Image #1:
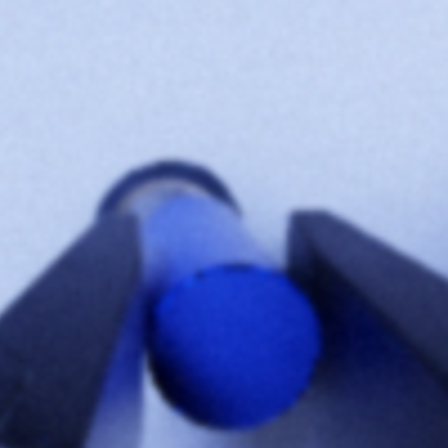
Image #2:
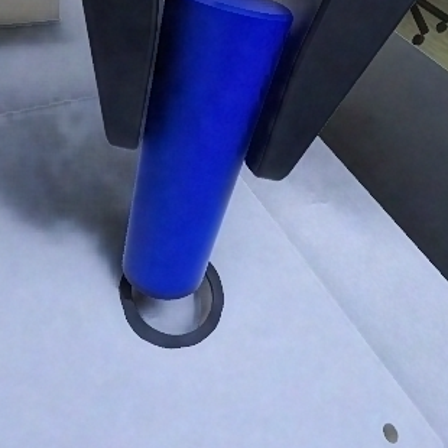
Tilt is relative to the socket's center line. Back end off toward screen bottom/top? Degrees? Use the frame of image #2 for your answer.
Toward screen top, 18°
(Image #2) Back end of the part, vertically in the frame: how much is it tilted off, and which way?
18°, up
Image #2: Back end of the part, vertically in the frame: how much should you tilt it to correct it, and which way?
18°, down
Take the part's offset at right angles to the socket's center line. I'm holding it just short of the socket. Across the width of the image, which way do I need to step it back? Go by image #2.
To the right.
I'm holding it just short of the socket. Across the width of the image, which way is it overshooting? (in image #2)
To the left.
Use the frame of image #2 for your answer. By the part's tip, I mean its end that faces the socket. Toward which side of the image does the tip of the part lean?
Right
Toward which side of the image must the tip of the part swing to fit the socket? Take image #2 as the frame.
Left
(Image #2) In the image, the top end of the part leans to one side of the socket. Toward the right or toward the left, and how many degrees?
Toward the left, 4°
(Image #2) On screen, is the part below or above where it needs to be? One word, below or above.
above
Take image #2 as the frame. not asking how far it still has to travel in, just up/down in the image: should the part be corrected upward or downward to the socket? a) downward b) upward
a
